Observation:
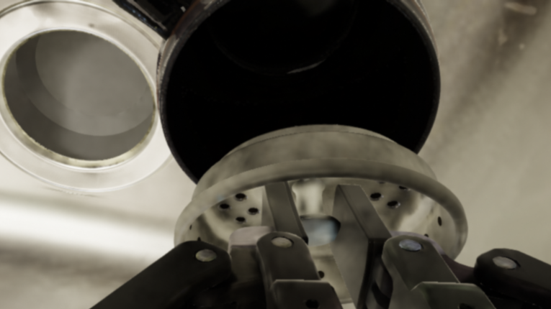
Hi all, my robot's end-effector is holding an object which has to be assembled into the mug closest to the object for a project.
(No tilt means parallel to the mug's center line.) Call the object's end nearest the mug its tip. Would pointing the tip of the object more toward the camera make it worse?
Yes
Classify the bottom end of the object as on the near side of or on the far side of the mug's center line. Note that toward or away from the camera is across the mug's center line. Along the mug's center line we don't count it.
Far side
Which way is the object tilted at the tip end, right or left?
Right
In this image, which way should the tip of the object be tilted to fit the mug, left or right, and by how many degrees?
Left, 4 degrees
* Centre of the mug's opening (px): (296, 115)
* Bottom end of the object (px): (308, 186)
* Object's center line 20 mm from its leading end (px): (312, 242)
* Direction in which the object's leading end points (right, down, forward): [0.05, -0.85, 0.53]
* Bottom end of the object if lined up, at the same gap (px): (299, 134)
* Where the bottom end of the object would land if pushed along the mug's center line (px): (305, 166)
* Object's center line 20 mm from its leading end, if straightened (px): (316, 230)
